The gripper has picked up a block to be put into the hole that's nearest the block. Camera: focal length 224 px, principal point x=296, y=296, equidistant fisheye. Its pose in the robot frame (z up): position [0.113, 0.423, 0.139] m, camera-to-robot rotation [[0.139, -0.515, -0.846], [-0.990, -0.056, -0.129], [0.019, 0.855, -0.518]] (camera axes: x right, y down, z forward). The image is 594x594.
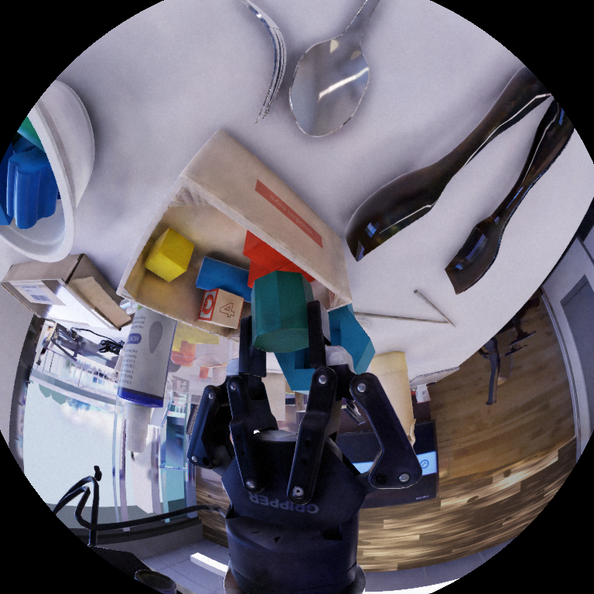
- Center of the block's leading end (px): x=297, y=324
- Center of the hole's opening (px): x=317, y=344
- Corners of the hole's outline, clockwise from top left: x=296, y=325, x=340, y=319, x=341, y=366, x=294, y=369
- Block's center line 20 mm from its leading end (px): x=282, y=313
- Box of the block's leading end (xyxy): [282, 296, 313, 353]
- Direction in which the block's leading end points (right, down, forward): [0.45, 0.43, 0.78]
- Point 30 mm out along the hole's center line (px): x=304, y=333
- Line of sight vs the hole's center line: 26.1°
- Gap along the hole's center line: 50.0 mm
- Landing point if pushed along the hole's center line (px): x=320, y=344
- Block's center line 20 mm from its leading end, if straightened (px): x=284, y=312
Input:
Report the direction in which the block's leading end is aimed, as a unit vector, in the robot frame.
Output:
[-0.82, -0.57, -0.03]
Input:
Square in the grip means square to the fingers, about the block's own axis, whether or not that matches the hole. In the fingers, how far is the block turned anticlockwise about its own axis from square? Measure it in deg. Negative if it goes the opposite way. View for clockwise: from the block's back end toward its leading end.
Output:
5.9
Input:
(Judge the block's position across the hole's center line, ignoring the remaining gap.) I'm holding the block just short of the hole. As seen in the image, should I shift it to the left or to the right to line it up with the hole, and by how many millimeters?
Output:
To the left, 2.4 mm
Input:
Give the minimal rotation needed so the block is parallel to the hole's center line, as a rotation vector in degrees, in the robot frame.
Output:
[-1, 2, -3]
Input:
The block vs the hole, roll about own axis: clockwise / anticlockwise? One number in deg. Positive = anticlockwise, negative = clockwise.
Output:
9.7
